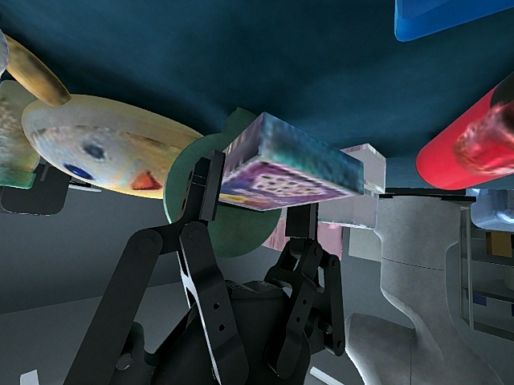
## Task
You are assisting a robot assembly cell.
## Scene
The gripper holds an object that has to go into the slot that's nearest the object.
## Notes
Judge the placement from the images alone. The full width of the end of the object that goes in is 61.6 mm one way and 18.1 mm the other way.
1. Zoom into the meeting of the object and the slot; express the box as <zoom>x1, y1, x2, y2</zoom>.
<zoom>130, 50, 380, 300</zoom>
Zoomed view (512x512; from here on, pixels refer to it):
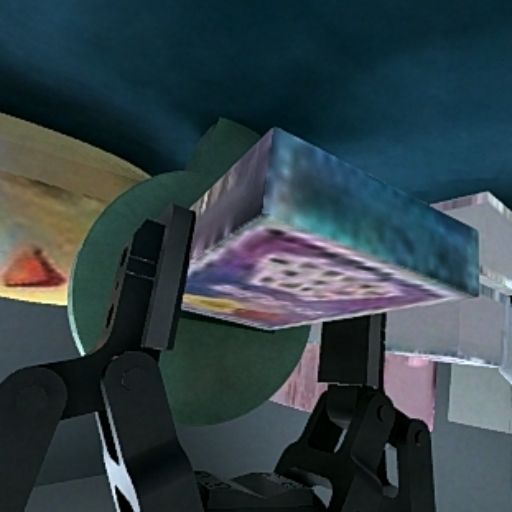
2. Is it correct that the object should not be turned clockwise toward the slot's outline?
Yes
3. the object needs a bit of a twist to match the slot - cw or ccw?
ccw
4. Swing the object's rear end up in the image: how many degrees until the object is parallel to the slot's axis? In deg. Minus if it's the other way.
-6
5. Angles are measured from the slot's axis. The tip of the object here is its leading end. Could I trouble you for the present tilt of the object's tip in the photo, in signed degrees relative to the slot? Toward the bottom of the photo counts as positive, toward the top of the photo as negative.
+6°
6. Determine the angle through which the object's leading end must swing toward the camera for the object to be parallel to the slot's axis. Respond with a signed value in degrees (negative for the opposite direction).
-3
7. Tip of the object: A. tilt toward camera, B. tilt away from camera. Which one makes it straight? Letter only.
B
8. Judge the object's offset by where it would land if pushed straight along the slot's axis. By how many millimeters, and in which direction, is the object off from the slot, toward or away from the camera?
2.6 mm toward the camera
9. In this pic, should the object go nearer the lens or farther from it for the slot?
Farther
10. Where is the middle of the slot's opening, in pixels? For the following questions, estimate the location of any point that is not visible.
(213, 295)
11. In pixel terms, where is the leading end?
(211, 295)
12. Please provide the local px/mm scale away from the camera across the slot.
2.2
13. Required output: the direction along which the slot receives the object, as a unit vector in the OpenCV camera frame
[-0.50, 0.06, 0.86]
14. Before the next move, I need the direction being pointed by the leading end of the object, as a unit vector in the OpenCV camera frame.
[-0.52, 0.17, 0.84]
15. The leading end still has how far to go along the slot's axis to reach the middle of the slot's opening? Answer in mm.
4.0 mm
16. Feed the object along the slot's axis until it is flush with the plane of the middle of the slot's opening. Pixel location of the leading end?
(207, 295)
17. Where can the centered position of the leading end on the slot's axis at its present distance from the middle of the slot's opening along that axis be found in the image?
(217, 295)
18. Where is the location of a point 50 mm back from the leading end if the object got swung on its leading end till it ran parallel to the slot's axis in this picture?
(275, 286)
